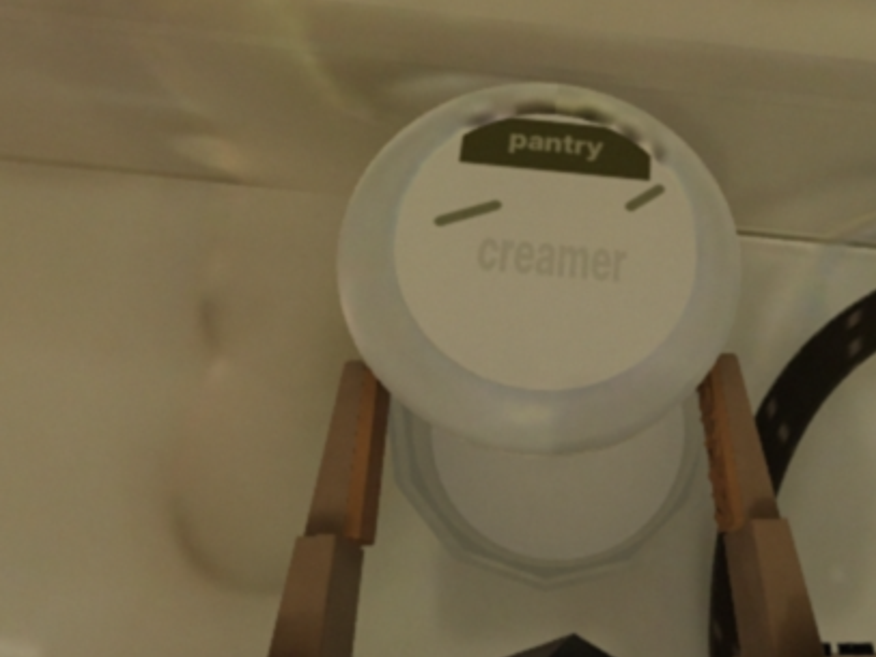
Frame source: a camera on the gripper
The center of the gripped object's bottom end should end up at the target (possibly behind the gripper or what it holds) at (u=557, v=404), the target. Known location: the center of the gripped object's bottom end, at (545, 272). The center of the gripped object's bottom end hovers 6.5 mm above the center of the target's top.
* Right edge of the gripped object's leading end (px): (726, 288)
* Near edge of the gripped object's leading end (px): (528, 461)
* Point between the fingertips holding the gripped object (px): (544, 372)
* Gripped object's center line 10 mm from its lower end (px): (545, 257)
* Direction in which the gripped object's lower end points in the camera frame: [-0.06, 0.30, 0.95]
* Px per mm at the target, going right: 4.2
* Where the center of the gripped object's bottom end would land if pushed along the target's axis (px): (544, 282)
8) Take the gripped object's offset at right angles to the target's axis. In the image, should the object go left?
No
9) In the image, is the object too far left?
Yes
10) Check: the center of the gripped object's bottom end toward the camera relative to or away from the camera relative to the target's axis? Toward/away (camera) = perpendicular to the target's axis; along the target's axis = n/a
Away
